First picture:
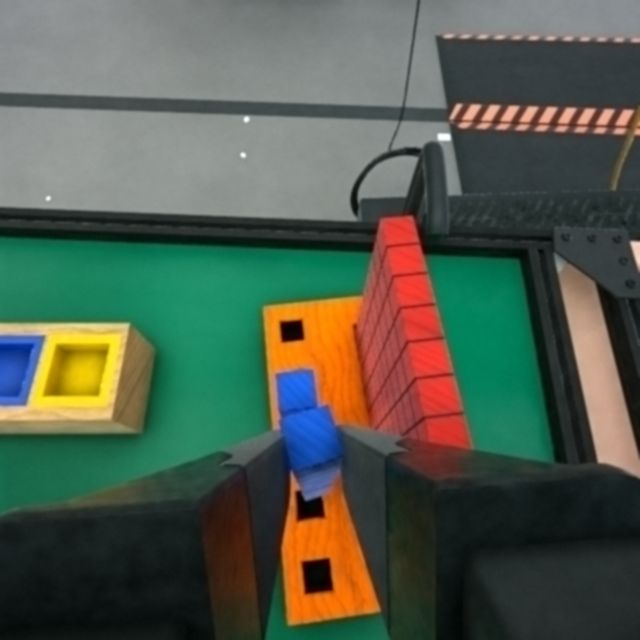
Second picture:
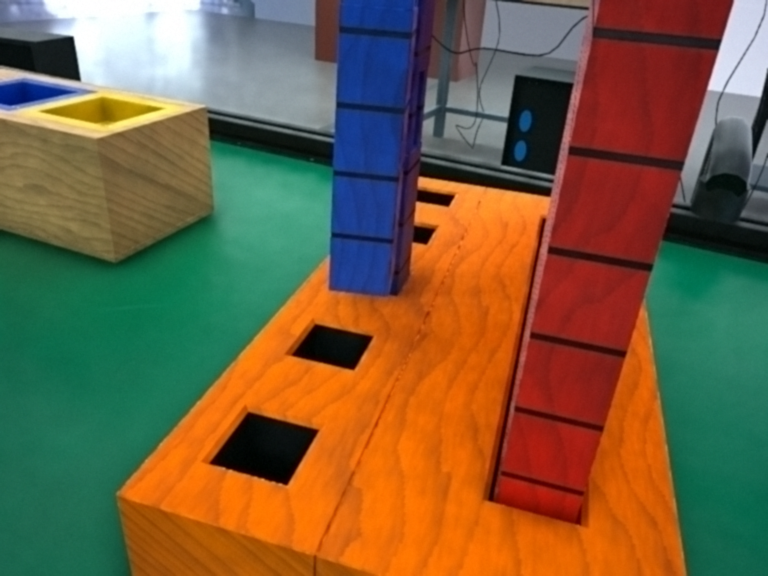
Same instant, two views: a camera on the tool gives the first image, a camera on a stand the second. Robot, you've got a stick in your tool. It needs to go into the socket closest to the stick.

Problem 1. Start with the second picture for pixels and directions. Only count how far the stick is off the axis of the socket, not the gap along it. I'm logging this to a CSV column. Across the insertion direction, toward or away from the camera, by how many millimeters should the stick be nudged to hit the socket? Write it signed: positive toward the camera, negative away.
8.2
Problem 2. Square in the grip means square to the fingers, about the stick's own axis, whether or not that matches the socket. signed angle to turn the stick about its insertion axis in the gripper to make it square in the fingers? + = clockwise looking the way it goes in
+13°
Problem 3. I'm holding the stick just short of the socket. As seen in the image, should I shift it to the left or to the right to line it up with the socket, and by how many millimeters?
To the left, 6.2 mm
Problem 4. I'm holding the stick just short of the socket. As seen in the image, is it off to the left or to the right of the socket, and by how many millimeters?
To the right, 6.2 mm
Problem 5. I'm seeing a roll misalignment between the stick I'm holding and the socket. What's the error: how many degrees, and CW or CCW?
10° CCW
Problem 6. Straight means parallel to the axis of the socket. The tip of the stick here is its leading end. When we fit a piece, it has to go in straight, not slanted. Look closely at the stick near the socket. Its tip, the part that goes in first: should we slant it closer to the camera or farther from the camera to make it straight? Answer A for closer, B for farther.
B
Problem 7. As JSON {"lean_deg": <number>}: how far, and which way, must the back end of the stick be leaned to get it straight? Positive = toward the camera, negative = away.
{"lean_deg": 2}
